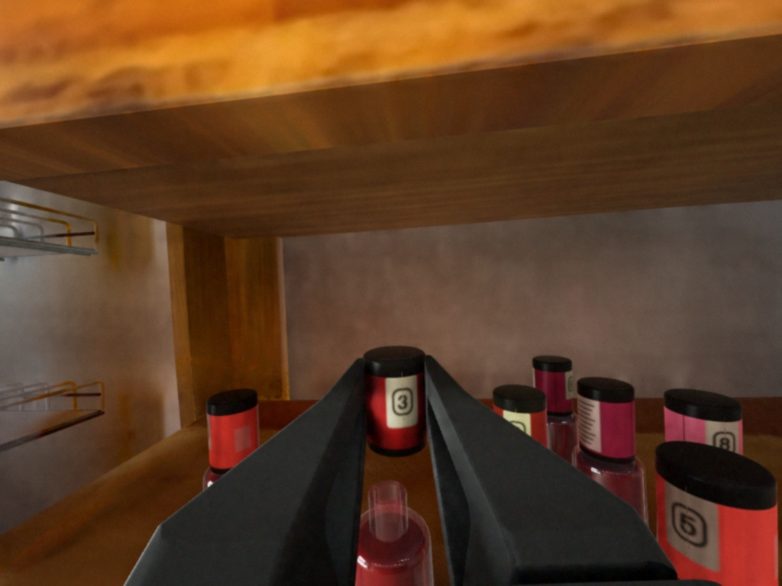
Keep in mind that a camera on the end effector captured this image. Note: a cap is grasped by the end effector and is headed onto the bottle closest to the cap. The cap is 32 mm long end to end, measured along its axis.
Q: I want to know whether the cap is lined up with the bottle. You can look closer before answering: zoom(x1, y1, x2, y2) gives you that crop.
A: zoom(280, 346, 520, 586)
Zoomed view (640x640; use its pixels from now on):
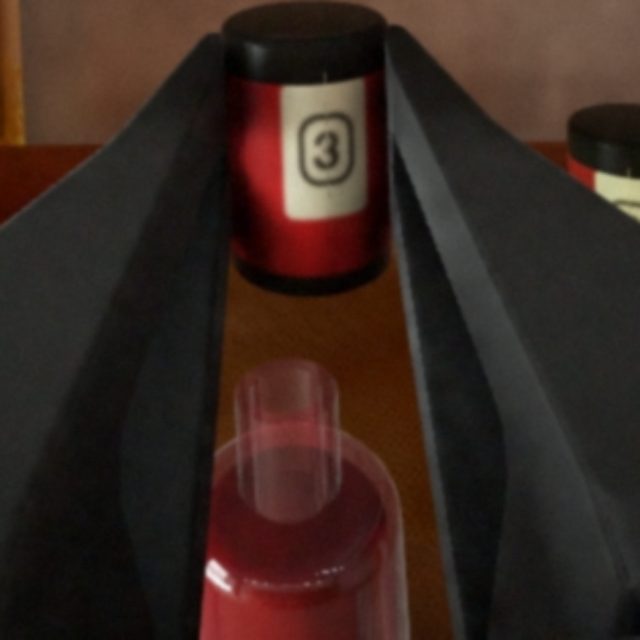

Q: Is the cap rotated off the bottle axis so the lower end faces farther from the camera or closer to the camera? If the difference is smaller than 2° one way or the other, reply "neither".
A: farther

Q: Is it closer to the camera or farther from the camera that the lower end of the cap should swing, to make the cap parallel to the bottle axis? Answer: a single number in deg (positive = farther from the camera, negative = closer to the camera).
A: -3

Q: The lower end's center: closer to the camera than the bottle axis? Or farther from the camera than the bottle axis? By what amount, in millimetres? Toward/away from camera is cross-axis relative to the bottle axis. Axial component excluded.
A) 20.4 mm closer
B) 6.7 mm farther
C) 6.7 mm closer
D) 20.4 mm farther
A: B

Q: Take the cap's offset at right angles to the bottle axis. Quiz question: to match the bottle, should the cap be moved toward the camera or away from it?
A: Toward it

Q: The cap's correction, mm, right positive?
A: -4.2 mm

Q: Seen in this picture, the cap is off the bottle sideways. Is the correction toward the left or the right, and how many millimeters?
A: Toward the left, 4.2 mm
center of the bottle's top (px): (286, 389)
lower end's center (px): (312, 250)
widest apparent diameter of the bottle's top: 104 px
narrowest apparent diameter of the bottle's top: 67 px
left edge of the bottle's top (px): (234, 392)
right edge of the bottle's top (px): (337, 387)
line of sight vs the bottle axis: 57°
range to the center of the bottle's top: 12.5 cm
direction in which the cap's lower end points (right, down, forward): [0.03, 1.00, 0.06]
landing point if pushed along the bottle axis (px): (316, 356)
